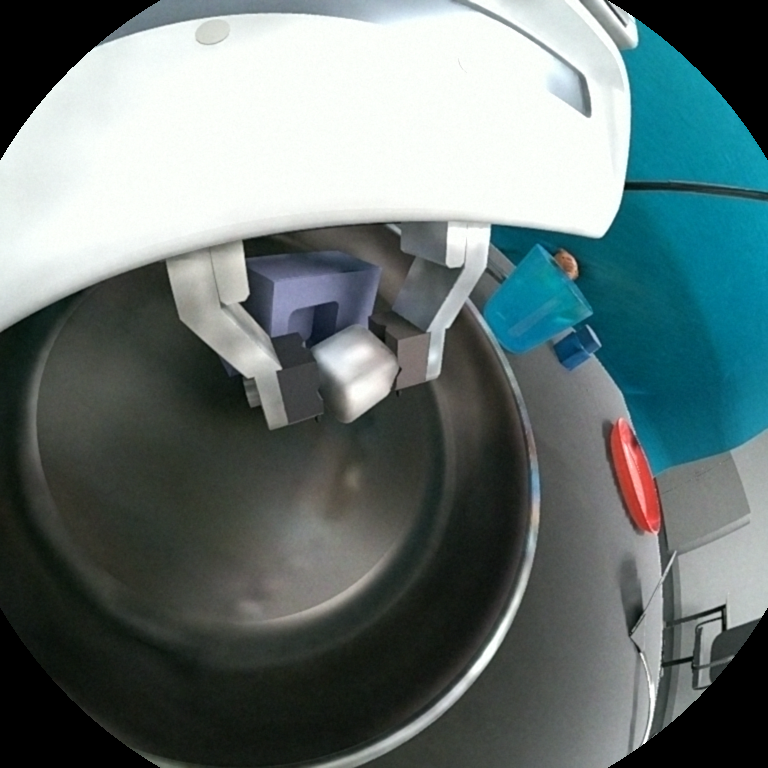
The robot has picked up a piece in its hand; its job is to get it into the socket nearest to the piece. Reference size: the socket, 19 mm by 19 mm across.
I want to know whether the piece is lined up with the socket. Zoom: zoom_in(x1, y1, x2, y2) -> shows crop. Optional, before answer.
zoom_in(280, 250, 450, 420)
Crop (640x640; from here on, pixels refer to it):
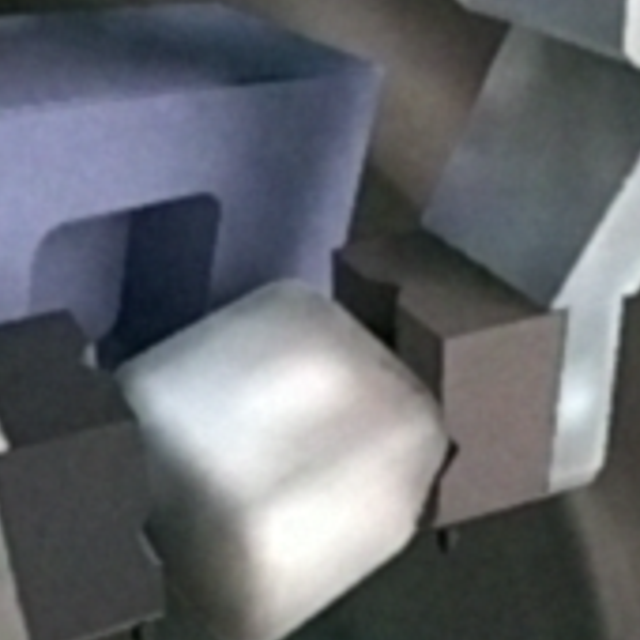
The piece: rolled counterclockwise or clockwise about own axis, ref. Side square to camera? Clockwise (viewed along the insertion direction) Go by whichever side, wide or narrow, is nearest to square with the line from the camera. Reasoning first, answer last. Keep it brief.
Across its leading end, its midline runs from (93, 442) to (278, 332)
Square to the camera, that would run from (105, 467) to (274, 302)
So it's rolled about 28° clockwise
Answer: clockwise
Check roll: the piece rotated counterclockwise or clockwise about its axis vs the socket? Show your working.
Across its leading end, its midline runs from (93, 442) to (278, 332)
Matched to the socket, that would run from (96, 417) to (271, 355)
So it's rolled about 17° counterclockwise
Answer: counterclockwise
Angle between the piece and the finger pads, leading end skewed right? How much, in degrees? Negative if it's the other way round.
-19
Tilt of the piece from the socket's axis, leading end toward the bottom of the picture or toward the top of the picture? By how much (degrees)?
11° up
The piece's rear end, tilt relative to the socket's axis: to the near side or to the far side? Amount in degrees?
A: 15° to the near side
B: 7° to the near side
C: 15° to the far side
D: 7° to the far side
D
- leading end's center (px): (189, 384)
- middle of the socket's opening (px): (122, 316)
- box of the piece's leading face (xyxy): [90, 257, 291, 505]
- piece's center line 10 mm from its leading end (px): (276, 472)
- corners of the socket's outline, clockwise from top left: (34, 228), (226, 186), (193, 386), (19, 452)
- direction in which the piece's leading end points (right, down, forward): [-0.68, -0.67, 0.29]
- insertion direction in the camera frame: [-0.76, -0.50, 0.41]
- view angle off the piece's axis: 62°
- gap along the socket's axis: 9.0 mm
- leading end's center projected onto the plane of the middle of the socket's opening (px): (113, 333)
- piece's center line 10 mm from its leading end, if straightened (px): (284, 448)
